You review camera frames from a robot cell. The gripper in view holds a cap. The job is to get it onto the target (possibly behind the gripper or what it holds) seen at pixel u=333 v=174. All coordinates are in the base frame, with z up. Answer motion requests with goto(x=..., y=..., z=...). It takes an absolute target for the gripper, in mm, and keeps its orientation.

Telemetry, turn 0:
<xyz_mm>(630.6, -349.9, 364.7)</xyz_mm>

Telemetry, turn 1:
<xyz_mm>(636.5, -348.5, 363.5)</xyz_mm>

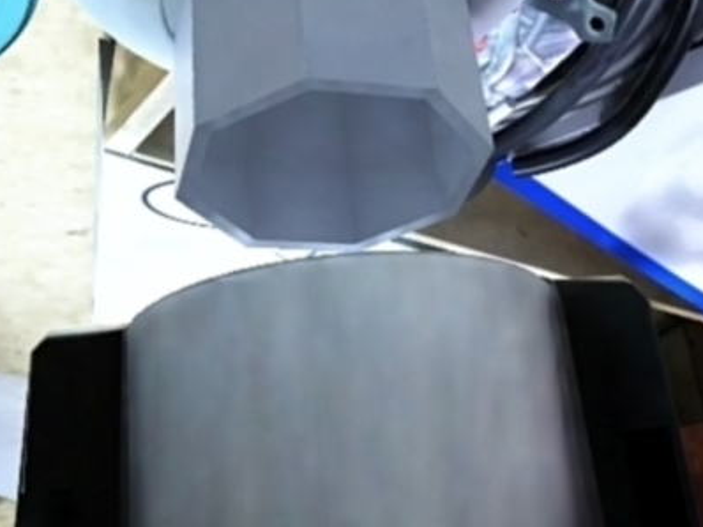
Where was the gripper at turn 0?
(630.6, -349.9, 364.7)
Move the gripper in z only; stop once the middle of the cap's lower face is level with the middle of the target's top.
goto(x=636.5, y=-348.5, z=348.6)
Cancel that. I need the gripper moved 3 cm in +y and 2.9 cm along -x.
goto(x=607.5, y=-318.5, z=363.5)
